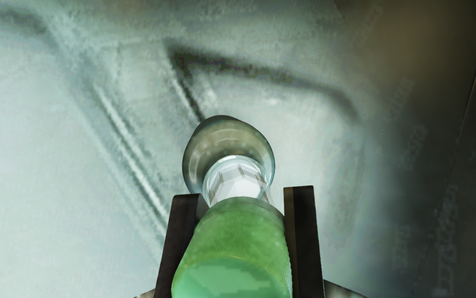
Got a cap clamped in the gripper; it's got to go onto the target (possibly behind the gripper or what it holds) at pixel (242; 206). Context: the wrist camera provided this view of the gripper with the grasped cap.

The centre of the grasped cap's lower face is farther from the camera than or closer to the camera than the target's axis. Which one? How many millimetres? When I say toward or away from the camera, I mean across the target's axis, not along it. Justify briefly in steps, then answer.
Leading end at (245, 237), target at (242, 206)
Gap along the axis ≈ 17.6 mm
Pushed straight on, it lands at (239, 215)
Its miss has a component of 7.3 px farther from the camera
Scale that way ≈ 3.06 px/mm
Offset = 7.3 / 3.06 = 2.4 mm
Answer: farther, 2.4 mm
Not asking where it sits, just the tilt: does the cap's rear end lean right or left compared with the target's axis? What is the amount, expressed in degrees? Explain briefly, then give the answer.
Leading end at (245, 237)
20 mm back along its center line: (231, 294)
If it were straight, that would be at (257, 276)
The difference has a component of 30.7 px left
At about 4.88 px/mm, that's 30.7 / 4.88 = 6.3 mm
Its rear end leans asin(6.3 / 20) = 18° that way, so its leading end points right
Answer: left, 18°
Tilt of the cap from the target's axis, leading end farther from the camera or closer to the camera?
closer
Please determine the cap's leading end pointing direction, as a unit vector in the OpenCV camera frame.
[0.17, -0.35, 0.92]
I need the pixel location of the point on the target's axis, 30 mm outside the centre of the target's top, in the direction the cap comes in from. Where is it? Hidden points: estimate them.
(257, 246)
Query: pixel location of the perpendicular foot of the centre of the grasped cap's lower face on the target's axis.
(250, 227)
